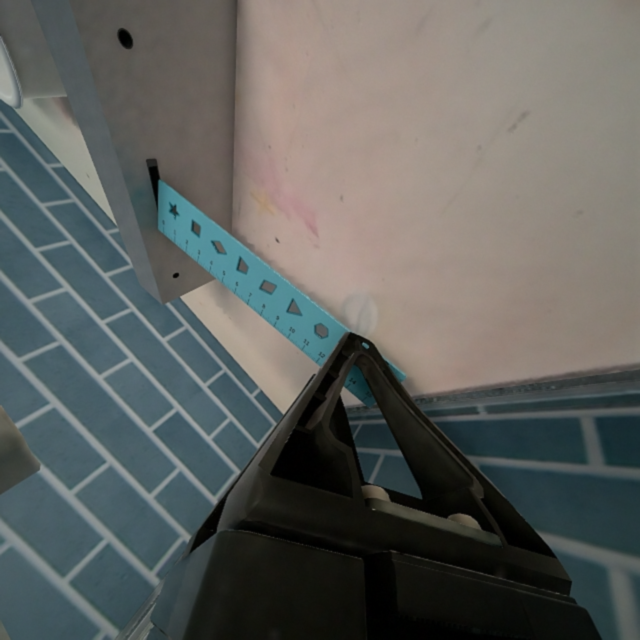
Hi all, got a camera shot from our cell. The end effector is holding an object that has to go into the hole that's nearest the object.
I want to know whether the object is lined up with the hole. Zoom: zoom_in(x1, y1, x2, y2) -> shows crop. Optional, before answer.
zoom_in(80, 100, 320, 340)
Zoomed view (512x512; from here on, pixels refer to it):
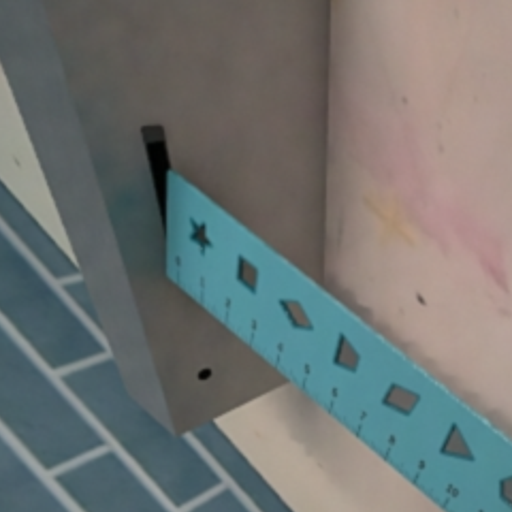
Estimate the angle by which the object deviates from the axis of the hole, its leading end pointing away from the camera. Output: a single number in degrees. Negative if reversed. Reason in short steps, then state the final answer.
Leading end at [169, 225]
50 mm back along its center line: [300, 334]
If it were straight, that would be at [300, 330]
The difference has a component of 2.5 px further from the camera
At about 2.65 px/mm, that's 2.5 / 2.65 = 0.9 mm
Its back end leans asin(0.9 / 50) = 1° that way, so its leading end points nearer to the camera
Answer: -1
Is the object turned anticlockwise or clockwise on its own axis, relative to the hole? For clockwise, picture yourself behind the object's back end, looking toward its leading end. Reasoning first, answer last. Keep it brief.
Across its leading end, its midline runs from [168, 275] to [170, 168]
Matched to the hole, that would run from [179, 273] to [157, 169]
So it's rolled about 12° clockwise
Answer: Clockwise
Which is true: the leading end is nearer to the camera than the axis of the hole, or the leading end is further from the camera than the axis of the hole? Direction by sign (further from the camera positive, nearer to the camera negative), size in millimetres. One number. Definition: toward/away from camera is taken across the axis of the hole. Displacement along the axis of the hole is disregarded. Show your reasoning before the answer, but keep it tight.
Leading end at [169, 225], hole at [169, 207]
Gap along the axis ≈ 1.5 mm
Pushed straight in, it lands at [165, 222]
Its miss has a component of 7.4 px further from the camera
Scale that way ≈ 3.81 px/mm
Offset = 7.4 / 3.81 = 1.9 mm
Answer: +1.9
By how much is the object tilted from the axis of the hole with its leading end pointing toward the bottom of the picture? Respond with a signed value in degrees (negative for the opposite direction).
-1
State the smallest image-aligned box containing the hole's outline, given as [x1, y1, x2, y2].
[145, 140, 188, 264]
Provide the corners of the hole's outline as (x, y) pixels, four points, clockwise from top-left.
[145, 142], [164, 140], [188, 260], [173, 264]
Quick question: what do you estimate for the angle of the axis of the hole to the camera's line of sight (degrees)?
39
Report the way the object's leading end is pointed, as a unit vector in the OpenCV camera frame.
[-0.77, -0.62, 0.15]
